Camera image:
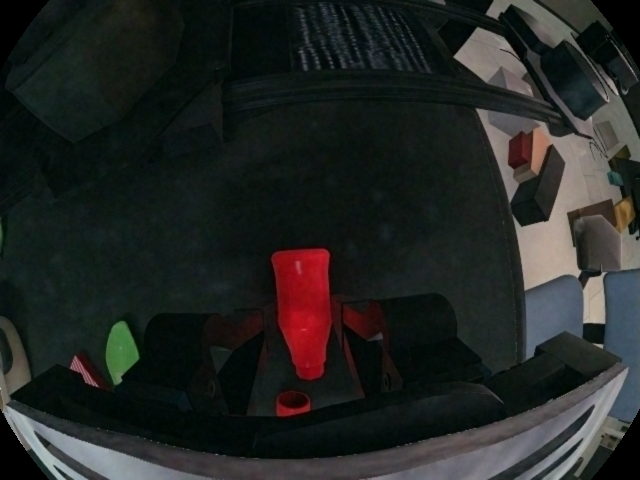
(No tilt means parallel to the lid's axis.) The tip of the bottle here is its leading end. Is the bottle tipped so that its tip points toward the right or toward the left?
Its tip points toward the right.
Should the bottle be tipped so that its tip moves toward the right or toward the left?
Its tip should move toward the left.
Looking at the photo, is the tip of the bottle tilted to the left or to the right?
To the right.
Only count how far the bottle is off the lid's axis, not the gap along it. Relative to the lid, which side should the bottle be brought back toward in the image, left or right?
Left
